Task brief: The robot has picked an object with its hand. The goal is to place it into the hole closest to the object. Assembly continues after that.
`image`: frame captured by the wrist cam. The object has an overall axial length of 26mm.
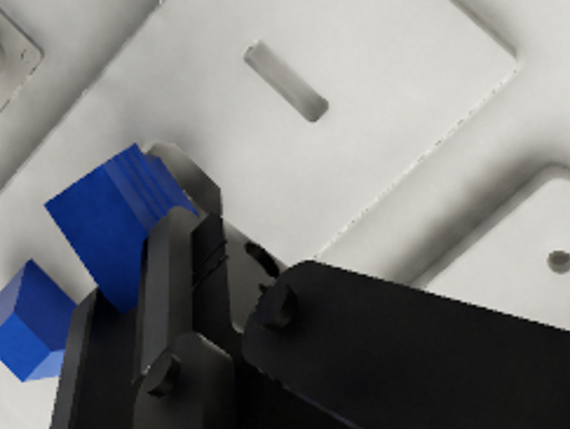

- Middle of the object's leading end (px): (161, 197)
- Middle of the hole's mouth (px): (179, 185)
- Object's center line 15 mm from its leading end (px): (133, 221)
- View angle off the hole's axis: 23 deg
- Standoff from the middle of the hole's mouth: 3 mm
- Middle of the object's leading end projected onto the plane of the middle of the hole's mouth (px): (166, 193)
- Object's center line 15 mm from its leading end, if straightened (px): (132, 222)

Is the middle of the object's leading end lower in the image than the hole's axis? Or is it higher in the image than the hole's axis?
Lower

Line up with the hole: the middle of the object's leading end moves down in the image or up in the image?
Up

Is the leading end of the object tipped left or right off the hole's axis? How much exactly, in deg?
0 deg
